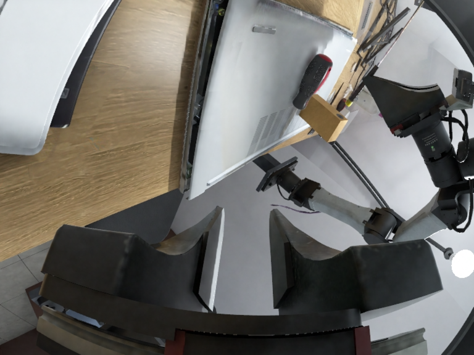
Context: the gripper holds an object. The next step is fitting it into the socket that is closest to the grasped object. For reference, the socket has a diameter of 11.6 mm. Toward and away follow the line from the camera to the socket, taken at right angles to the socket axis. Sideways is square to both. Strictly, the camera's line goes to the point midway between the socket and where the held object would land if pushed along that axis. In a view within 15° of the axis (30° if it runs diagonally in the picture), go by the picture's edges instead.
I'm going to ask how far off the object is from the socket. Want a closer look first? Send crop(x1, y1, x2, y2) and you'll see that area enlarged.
crop(290, 40, 390, 140)
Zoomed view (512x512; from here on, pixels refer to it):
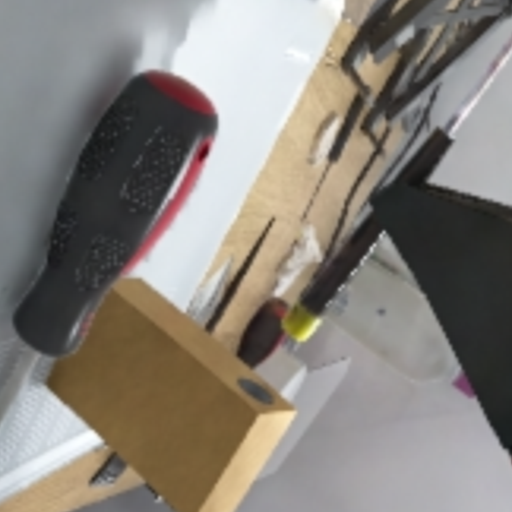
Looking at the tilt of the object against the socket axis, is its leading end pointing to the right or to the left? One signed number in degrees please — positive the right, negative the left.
-7
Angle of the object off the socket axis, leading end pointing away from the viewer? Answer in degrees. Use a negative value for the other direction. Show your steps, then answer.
If it were straight, the object would be seen about 73° from end-on
It's seen about 69° from end-on
Its back end leans 73 - 69 = 4° toward the viewer, so its leading end points away from the viewer
So: 4
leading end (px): [292, 332]
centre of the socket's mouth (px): [256, 390]
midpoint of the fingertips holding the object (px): [407, 179]
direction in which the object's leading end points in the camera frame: [-0.30, 0.52, 0.80]
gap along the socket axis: 23.6 mm
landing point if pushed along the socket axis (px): [259, 388]
